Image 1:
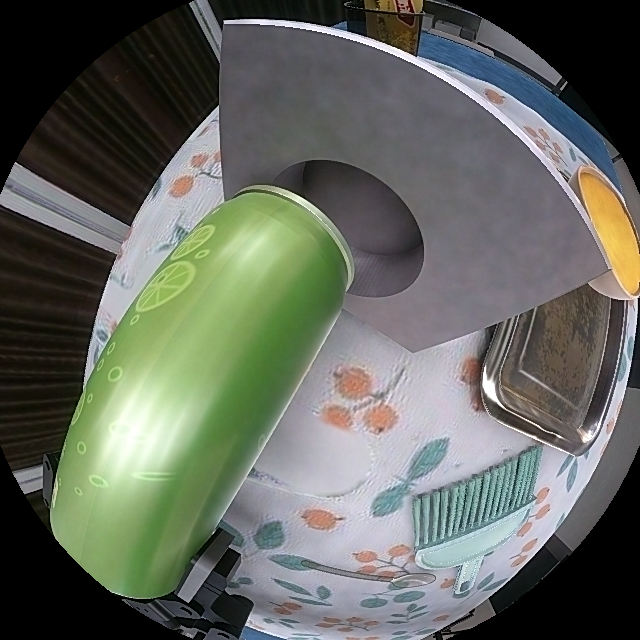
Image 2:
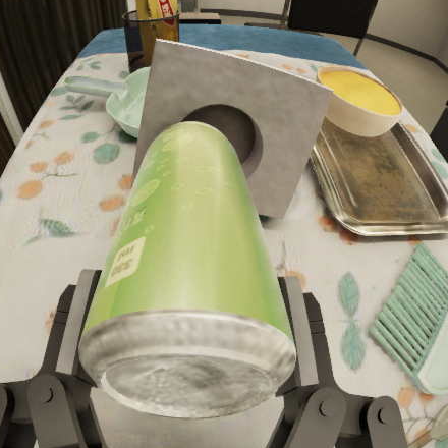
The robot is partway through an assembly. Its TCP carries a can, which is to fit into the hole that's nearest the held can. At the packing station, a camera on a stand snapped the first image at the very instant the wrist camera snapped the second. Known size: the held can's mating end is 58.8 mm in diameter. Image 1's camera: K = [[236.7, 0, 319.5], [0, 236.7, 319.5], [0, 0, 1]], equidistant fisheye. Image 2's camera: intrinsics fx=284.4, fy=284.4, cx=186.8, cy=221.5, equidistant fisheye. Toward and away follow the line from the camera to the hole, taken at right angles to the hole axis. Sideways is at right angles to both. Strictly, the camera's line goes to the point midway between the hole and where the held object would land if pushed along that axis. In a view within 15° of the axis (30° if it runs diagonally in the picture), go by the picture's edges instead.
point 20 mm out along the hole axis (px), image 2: (220, 160)
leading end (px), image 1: (286, 247)
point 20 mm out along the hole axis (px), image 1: (308, 282)
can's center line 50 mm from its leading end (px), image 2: (189, 202)
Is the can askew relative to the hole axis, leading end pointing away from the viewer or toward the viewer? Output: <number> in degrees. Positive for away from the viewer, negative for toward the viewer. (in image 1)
-1
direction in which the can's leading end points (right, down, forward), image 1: [0.48, -0.80, 0.36]
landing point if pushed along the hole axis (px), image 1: (295, 237)
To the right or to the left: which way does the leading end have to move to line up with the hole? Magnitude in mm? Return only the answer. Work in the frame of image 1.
right, 12.9 mm
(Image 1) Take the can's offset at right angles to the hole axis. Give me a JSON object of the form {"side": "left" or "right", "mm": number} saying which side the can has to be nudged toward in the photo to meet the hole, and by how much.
{"side": "right", "mm": 12.9}
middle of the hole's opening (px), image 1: (337, 240)
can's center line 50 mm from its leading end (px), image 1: (203, 360)
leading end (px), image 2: (191, 162)
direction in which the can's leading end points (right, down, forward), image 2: [0.03, -0.57, 0.82]
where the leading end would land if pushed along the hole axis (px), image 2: (191, 159)
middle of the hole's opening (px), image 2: (218, 149)
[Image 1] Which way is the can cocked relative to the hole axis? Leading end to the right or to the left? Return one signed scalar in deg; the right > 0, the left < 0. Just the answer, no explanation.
0
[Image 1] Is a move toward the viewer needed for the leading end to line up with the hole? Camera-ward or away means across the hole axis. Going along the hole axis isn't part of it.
yes
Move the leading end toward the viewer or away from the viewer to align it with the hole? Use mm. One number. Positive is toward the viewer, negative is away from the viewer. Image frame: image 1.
13.7
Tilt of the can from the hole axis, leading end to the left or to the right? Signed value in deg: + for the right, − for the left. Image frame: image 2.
1
